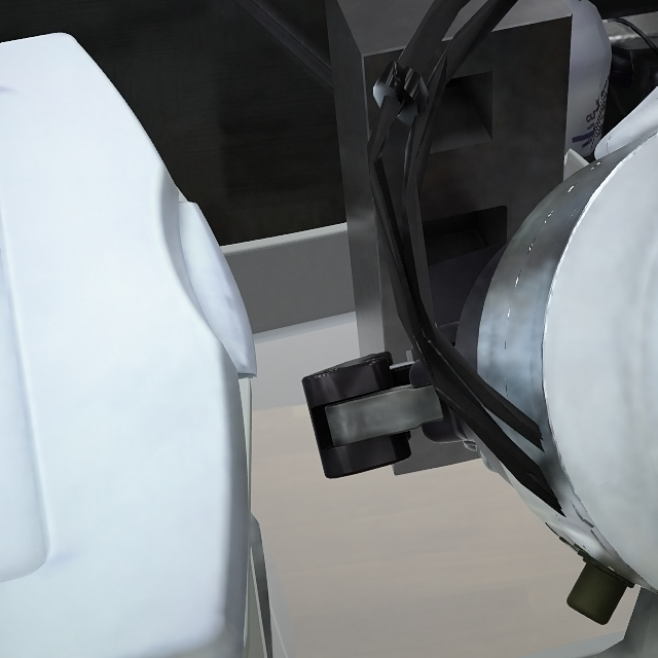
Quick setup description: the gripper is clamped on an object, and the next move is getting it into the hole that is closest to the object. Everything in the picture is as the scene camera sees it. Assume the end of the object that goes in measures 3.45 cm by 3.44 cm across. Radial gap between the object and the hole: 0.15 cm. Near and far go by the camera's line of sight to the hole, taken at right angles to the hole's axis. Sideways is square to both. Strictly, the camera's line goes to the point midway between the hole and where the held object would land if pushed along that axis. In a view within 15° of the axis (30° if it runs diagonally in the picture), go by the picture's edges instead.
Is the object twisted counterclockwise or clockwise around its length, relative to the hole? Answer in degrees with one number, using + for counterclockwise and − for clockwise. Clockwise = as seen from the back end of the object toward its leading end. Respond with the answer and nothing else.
9
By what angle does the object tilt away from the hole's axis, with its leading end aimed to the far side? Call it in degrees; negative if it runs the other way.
-10
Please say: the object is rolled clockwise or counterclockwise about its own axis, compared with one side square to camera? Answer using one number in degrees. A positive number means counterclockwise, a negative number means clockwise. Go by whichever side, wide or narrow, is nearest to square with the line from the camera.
-7
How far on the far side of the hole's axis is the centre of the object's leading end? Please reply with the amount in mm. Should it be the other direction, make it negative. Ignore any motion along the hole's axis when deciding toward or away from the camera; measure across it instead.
7.1
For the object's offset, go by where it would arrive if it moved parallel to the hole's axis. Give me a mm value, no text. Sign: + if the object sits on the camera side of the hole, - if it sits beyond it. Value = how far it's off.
-7.1
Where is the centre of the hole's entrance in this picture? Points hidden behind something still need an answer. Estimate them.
(454, 257)
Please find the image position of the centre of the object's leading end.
(460, 284)
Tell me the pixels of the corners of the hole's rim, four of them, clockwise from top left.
(399, 226), (507, 204), (506, 285), (404, 307)
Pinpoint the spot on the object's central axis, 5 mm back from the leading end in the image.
(465, 295)
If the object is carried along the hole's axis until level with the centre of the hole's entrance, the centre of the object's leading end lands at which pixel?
(455, 272)
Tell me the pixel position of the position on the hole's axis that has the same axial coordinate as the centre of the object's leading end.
(459, 268)
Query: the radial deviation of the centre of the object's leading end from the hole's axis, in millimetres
7.3 mm
